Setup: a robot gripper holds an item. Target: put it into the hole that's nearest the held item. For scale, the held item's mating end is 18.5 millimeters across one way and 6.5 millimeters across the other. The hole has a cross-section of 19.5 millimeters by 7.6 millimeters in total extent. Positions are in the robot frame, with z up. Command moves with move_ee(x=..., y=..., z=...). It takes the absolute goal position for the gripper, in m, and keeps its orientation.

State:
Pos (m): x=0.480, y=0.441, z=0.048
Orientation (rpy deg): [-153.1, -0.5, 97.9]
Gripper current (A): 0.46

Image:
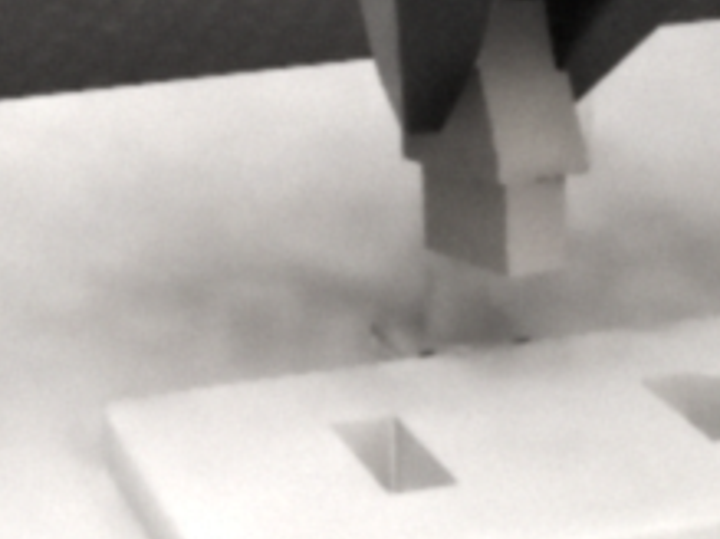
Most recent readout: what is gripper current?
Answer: 0.46 A

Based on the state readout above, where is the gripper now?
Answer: x=0.480, y=0.441, z=0.048

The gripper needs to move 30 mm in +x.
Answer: move_ee(x=0.510, y=0.441, z=0.048)

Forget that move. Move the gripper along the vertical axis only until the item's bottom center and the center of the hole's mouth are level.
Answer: move_ee(x=0.480, y=0.441, z=0.028)
